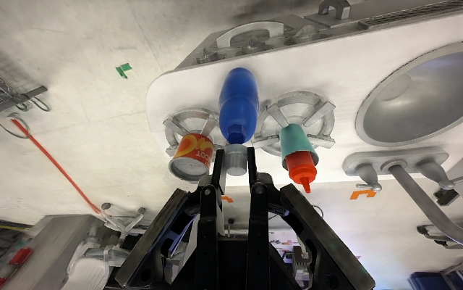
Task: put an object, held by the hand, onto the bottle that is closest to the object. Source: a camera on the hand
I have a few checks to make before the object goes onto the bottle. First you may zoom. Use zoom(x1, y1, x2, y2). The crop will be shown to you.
zoom(190, 100, 290, 200)
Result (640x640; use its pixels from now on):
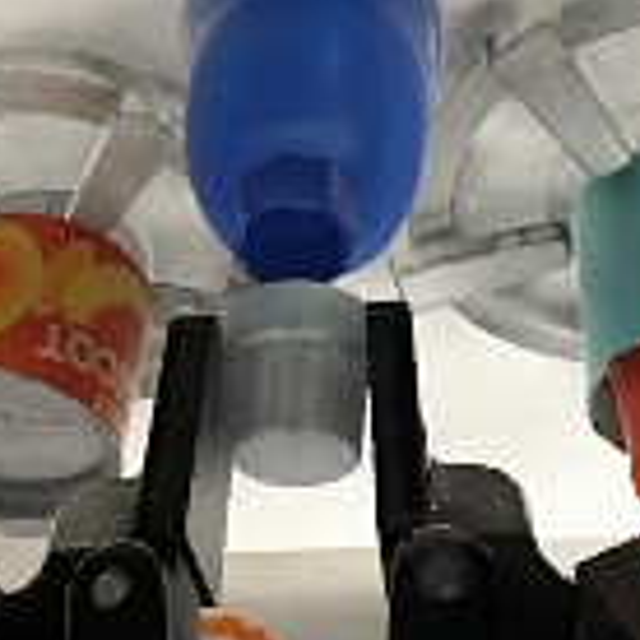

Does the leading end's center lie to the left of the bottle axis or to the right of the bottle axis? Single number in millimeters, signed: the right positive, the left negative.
1.9

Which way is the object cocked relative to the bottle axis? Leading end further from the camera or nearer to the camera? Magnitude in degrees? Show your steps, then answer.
If it were straight, the object would be seen about 45° from end-on
It's seen about 56° from end-on
Its tail end leans 56 - 45 = 11° further from the camera, so its leading end points nearer to the camera
Answer: 11° nearer

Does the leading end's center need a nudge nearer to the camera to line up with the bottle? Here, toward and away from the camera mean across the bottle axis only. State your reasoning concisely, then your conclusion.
Leading end at (297, 325), bottle at (292, 246)
Gap along the axis ≈ 6.5 mm
Pushed straight on, it lands at (300, 296)
Its miss has a component of 49.1 px further from the camera
Scale that way ≈ 4.7 px/mm
Offset = 49.1 / 4.7 = 10.4 mm
Answer: Yes

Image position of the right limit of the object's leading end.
(376, 328)

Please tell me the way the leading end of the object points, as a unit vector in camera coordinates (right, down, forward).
[0.04, -0.80, 0.59]
